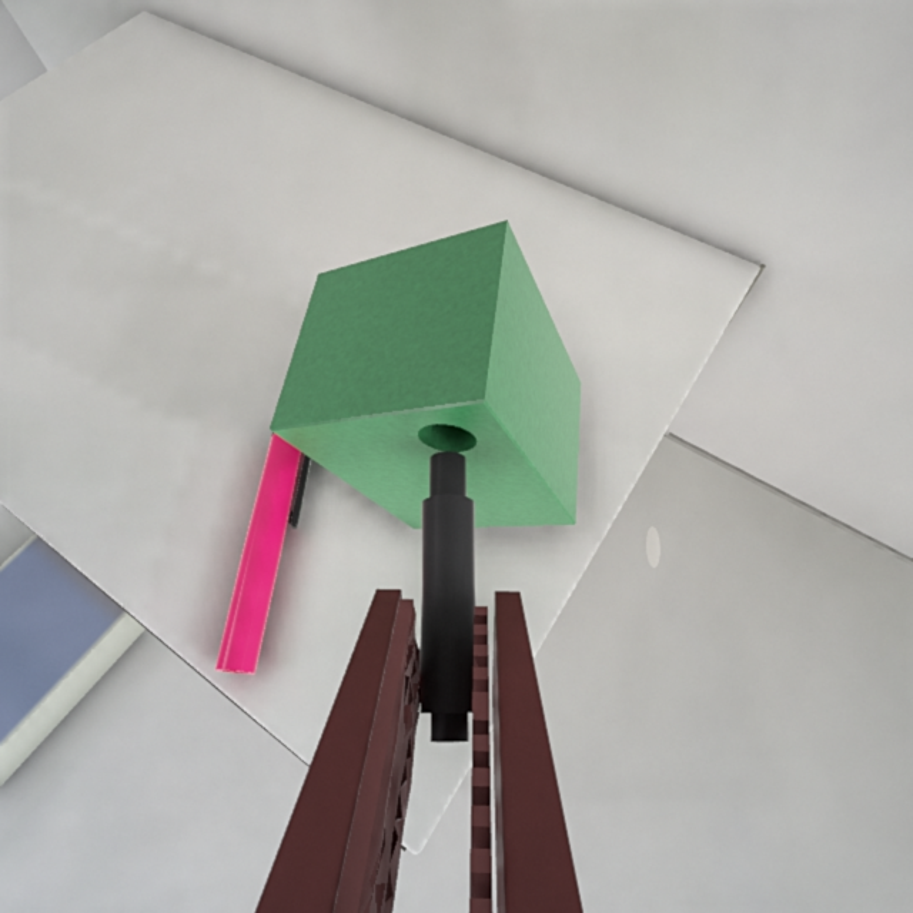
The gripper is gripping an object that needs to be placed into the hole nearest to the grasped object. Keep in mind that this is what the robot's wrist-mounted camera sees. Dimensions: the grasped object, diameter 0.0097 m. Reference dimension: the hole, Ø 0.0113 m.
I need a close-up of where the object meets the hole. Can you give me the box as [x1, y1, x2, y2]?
[290, 380, 570, 660]
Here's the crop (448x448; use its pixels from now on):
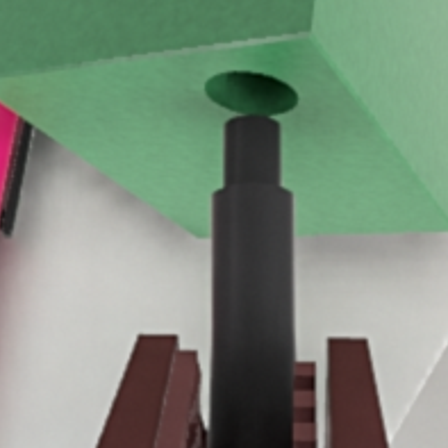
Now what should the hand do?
Swing the object's tail end 8.2° to the left, pivoting on its leading end. Shift the object 0.7 mm to the left and 2.2 mm toward the viewer. Then slide it straight in.
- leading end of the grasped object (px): [252, 126]
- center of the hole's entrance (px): [251, 94]
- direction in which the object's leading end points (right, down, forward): [-0.01, -0.91, 0.41]
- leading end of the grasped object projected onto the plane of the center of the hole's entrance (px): [255, 103]
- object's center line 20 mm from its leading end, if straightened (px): [227, 289]
